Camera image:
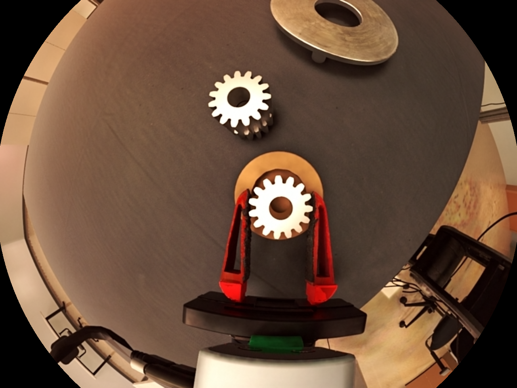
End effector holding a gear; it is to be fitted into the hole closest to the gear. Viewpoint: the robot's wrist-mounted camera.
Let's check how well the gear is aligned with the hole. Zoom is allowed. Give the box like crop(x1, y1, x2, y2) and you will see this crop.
crop(220, 140, 340, 260)
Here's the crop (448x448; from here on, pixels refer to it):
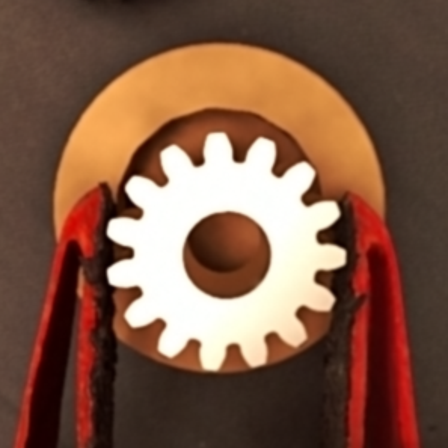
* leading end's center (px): (223, 236)
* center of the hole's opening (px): (220, 213)
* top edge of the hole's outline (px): (221, 107)
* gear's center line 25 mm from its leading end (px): (226, 255)
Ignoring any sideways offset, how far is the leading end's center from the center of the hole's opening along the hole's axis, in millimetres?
Hard to tell from nearly end-on: about 0 to 9 mm. A side view would help.
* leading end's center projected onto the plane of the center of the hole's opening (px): (223, 234)
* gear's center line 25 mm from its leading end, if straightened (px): (225, 260)
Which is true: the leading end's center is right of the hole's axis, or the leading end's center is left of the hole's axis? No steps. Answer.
right
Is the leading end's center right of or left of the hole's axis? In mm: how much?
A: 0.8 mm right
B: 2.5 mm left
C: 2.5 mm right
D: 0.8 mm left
A
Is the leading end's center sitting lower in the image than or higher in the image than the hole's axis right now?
lower
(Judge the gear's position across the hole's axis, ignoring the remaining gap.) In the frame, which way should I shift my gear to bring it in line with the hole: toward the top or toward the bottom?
top
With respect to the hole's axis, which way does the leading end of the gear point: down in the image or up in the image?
down
